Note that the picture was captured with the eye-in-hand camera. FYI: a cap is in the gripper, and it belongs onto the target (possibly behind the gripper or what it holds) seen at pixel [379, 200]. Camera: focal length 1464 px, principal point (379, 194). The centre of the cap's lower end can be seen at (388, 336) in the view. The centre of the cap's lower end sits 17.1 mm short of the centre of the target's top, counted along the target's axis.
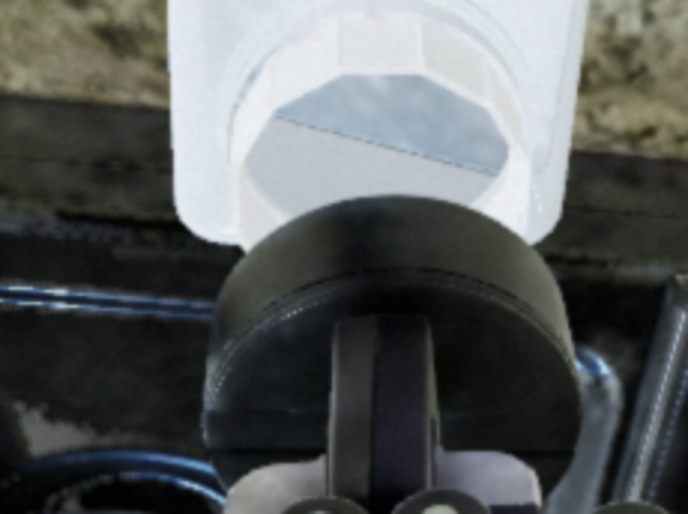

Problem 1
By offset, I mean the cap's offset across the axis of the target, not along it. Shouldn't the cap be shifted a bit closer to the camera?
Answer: Yes
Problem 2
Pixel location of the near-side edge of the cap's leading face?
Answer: (381, 191)
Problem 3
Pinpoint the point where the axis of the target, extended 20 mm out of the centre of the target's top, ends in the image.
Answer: (383, 271)
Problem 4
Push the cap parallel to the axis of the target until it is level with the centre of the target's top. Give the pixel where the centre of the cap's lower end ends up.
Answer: (385, 273)
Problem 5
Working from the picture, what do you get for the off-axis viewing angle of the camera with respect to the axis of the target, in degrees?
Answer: 32°
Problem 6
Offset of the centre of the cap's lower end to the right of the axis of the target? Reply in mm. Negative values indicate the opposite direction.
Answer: 0
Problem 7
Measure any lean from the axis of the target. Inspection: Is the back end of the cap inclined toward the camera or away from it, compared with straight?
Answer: The back end is inclined 4° away from the camera.
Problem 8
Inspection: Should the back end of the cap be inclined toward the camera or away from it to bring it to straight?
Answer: The back end should be inclined 4° toward the camera.
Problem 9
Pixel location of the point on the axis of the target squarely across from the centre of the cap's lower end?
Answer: (382, 260)
